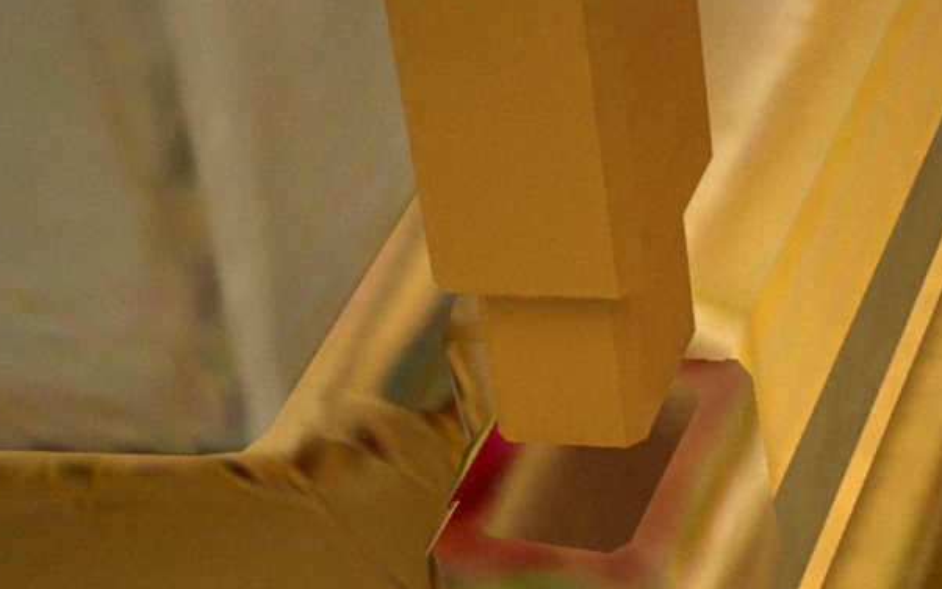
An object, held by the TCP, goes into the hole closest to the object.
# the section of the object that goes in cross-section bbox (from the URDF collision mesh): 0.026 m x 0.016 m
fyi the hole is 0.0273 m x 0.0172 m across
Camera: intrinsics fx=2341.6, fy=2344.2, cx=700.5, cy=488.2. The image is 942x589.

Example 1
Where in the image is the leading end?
(600, 379)

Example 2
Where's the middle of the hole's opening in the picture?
(593, 457)

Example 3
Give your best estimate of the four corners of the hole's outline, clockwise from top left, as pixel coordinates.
(565, 367), (709, 384), (624, 557), (471, 534)

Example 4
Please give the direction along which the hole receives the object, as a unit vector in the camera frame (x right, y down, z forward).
[0.14, 0.73, 0.67]

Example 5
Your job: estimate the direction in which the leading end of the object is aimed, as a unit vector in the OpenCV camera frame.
[0.09, 0.83, 0.55]

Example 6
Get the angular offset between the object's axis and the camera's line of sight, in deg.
60

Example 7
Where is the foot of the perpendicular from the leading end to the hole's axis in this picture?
(585, 422)

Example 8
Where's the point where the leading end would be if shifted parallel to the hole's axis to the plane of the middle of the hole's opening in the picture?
(607, 414)

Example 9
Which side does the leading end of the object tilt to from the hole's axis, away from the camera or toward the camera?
Toward

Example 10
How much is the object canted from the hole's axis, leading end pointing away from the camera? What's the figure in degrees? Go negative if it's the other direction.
-9

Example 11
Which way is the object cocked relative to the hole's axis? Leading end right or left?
Left

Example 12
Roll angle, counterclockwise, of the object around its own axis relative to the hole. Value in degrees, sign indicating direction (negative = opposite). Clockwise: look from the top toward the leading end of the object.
7

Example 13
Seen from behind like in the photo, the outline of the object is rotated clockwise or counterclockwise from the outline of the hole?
counterclockwise

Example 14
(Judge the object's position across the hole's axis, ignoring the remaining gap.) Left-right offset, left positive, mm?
-2 mm

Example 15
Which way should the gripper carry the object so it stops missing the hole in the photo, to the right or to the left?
It should carry it to the left.

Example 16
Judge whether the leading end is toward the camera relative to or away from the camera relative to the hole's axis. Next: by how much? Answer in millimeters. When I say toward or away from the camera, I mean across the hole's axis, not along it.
6 mm away

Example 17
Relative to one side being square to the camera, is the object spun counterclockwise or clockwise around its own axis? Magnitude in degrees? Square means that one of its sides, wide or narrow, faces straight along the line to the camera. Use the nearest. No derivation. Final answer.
19° clockwise
